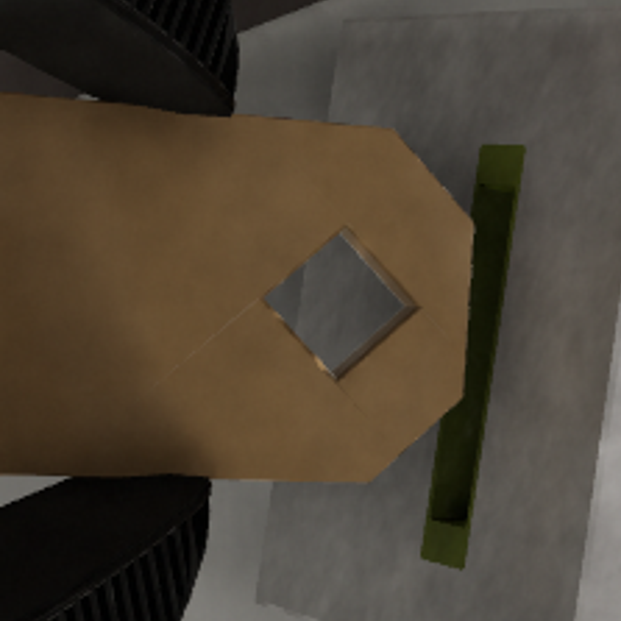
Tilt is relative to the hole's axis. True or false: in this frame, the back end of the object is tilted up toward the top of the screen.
False
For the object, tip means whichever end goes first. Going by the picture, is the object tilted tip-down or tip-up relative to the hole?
tip-up
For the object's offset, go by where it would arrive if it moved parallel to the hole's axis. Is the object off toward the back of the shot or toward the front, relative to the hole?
Toward the front
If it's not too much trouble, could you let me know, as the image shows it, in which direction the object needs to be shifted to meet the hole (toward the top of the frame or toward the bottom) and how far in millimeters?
Toward the bottom of the frame, 4.4 mm
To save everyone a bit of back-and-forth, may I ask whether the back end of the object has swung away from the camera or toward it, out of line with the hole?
Away
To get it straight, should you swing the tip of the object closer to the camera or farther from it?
farther
